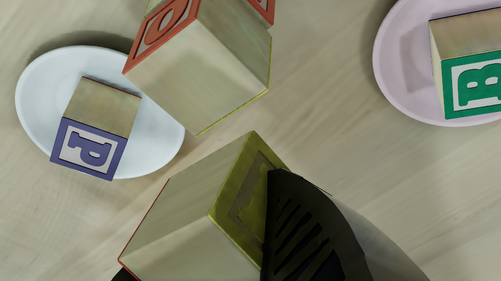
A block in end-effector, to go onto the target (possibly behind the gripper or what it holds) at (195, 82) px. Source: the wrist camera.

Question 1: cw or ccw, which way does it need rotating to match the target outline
cw

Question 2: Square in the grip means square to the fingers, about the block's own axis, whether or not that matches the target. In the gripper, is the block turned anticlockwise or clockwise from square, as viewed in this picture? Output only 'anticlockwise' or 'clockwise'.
anticlockwise

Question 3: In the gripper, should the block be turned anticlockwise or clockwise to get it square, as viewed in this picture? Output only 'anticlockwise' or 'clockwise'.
clockwise

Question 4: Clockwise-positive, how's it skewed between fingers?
-2°

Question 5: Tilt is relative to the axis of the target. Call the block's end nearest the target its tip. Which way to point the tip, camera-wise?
Toward the camera.

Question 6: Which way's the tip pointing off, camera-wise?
Away from the camera.

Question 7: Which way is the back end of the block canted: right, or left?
It's canted left.

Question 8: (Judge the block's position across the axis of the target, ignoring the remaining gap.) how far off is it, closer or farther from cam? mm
farther, 6.9 mm

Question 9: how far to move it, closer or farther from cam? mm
closer, 6.9 mm

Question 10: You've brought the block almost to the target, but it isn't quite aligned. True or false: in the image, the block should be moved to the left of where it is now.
True

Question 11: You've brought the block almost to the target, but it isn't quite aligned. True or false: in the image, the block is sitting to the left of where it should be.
False

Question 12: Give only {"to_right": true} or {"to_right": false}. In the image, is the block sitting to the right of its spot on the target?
{"to_right": true}
